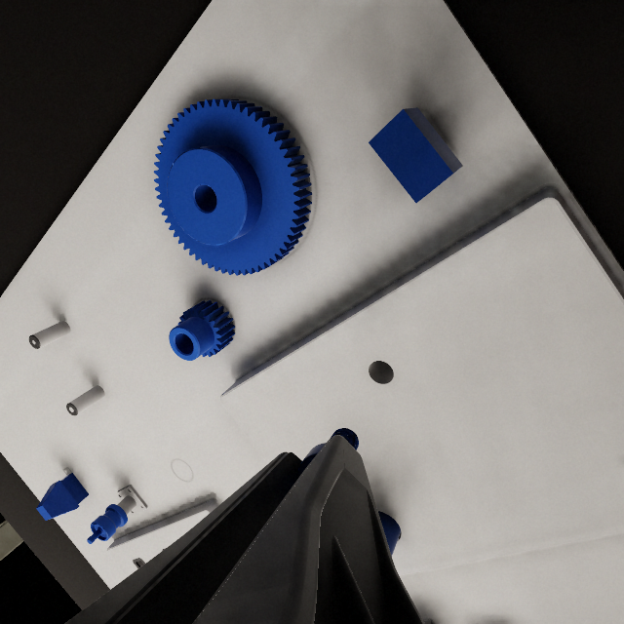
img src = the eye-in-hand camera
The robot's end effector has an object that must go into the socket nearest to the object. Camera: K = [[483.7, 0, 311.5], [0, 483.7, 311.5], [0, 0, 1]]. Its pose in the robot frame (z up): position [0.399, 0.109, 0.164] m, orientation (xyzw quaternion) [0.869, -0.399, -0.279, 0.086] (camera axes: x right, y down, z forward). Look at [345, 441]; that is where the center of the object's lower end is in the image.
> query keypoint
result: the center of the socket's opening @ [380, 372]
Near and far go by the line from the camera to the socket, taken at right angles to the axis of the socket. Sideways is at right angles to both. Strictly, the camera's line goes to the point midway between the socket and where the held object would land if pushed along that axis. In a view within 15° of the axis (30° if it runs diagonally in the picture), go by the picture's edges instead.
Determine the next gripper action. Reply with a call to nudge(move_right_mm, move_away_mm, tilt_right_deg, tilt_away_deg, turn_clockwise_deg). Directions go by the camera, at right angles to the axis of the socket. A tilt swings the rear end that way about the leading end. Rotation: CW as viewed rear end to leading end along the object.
nudge(-1.8, -2.9, 0, 22, 0)

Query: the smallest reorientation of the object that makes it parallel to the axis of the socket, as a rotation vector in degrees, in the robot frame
[4, -21, 0]

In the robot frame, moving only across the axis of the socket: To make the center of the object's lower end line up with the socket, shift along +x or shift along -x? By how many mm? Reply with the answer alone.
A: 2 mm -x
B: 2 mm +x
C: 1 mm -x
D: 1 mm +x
B

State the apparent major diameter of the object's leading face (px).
29 px

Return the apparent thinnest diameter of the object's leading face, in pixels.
26 px

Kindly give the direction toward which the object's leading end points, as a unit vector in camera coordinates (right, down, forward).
[0.25, -0.07, 0.96]

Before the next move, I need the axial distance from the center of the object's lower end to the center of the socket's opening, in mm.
36 mm

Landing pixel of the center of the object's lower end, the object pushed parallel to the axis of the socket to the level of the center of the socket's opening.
[381, 380]
